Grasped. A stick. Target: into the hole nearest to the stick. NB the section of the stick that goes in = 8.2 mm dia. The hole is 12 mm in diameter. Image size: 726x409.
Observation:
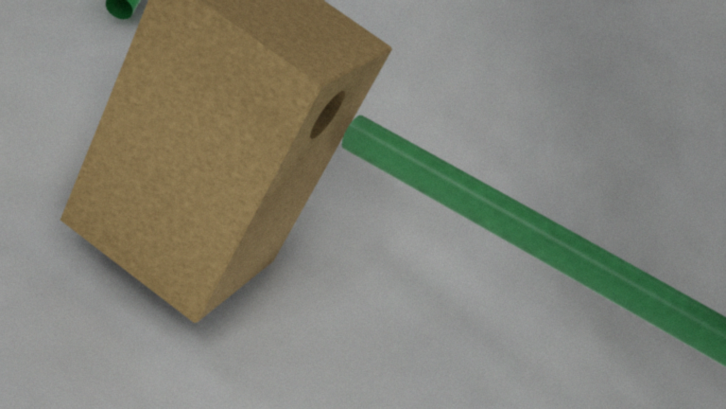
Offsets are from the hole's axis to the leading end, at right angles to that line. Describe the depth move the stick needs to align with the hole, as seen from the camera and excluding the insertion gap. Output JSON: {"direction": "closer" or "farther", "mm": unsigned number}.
{"direction": "closer", "mm": 2.8}
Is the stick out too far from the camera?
Yes
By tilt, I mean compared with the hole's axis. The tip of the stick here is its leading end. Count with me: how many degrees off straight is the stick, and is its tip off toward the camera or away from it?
9 degrees, away from the camera.
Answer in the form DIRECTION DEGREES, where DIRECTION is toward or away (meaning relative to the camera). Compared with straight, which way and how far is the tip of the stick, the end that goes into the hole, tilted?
away 9
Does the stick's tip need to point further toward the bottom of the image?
No
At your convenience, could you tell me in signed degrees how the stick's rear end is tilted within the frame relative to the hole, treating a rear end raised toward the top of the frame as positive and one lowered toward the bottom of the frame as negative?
+5°
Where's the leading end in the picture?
x=352, y=132
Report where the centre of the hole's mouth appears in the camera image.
x=327, y=114
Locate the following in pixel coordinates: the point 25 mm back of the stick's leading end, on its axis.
x=454, y=190
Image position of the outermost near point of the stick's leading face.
x=347, y=128
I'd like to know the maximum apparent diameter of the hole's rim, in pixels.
58
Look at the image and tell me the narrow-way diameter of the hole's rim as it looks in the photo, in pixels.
13
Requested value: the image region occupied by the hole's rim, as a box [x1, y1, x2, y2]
[310, 90, 345, 138]
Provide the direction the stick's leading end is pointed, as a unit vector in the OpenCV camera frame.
[-0.82, -0.49, 0.30]
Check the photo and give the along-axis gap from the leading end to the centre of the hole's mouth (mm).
5.8
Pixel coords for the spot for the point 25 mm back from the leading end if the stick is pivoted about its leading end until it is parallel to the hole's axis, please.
x=450, y=201
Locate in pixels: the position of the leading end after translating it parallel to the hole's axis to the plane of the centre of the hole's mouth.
x=330, y=116
